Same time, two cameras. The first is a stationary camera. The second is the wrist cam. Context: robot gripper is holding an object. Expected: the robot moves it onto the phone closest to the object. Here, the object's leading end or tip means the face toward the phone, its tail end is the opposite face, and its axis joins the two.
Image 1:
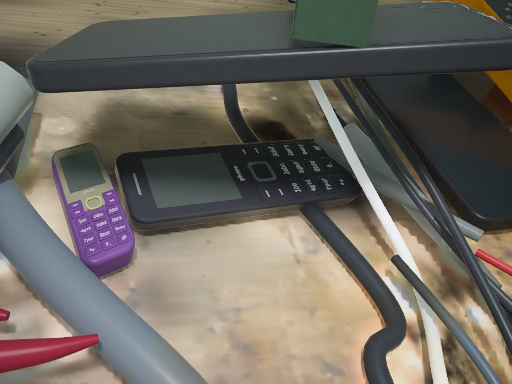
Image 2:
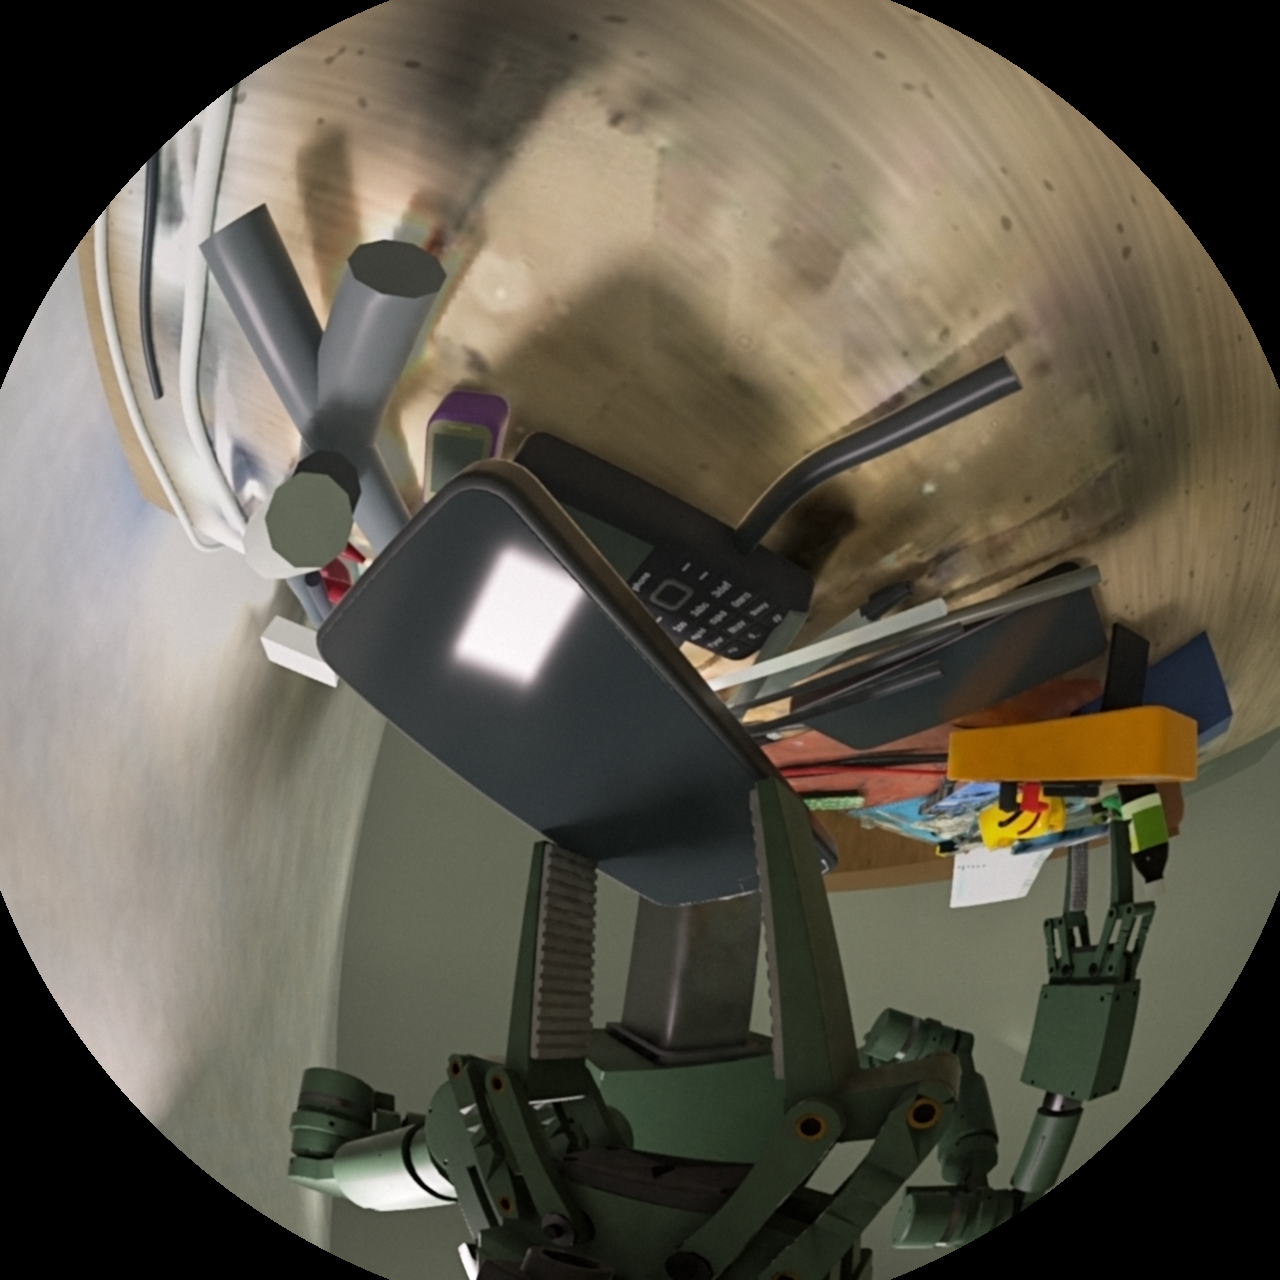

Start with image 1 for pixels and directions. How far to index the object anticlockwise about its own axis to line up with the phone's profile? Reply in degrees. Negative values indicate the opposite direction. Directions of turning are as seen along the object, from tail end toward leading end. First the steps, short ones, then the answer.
Across its leading end, its midline runs from [67, 65] to [487, 42]
Matched to the phone, that would run from [49, 88] to [445, 27]
So it's rolled about 22° clockwise
So: 22
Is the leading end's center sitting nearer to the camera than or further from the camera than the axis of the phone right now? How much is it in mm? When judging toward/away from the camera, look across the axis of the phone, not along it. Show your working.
Image 1: leading end at [271, 54], phone at [238, 172]
Image 2: leading end at [617, 766], phone at [640, 581]
Let g be the gap along the axis, d the offset away from image 1's camera, and s the offset to the right in image 1
s ≈ 3.8 mm
In image 1 it looks 48.0 mm out along the axis: 0.76 g + 0.65 d - 0.01 s = 48.0
In image 2 it looks 51.2 mm out along the axis: 0.77 g - 0.42 d + 0.48 s = 51.2
Solving: g = 63.8 mm, d = -0.7 mm
So: 0.7 mm nearer
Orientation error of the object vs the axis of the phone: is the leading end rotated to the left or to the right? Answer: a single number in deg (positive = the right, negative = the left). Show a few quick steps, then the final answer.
Leading end at [271, 54]
10 mm back along its center line: [270, 27]
If it were straight, that would be at [276, 30]
The difference has a component of 6.7 px to the left
At about 2.63 px/mm, that's 6.7 / 2.63 = 2.5 mm
Its tail end leans asin(2.5 / 10) = 14° that way, so its leading end points to the right
So: 14
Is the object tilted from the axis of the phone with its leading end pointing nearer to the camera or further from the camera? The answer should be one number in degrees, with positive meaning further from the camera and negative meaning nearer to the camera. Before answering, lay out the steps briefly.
If it were straight, the object would be seen about 64° from end-on
It's seen about 76° from end-on
Its tail end leans 76 - 64 = 12° further from the camera, so its leading end points nearer to the camera
So: -12
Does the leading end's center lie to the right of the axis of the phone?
yes
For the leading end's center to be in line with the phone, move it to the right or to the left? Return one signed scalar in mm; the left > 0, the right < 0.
3.8
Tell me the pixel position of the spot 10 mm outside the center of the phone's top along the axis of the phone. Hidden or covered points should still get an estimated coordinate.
[241, 156]
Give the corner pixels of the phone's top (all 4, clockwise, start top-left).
[117, 151], [316, 136], [354, 192], [131, 220]
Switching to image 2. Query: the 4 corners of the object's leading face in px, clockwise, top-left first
[502, 434], [842, 846], [667, 889], [323, 624]
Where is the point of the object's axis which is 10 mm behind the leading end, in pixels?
[612, 795]
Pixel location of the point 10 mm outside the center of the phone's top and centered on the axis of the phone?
[636, 604]
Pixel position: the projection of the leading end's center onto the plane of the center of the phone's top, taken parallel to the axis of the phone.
[646, 588]
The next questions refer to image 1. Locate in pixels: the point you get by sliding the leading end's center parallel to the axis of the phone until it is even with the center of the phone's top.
[245, 174]
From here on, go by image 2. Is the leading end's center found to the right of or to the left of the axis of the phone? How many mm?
2.2 mm right
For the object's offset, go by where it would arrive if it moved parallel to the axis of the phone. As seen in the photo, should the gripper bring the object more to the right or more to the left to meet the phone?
It should bring it more to the left.
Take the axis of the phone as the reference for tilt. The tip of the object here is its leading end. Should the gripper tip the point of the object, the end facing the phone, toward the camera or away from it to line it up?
Toward the camera
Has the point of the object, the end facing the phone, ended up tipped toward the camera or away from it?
Away from it
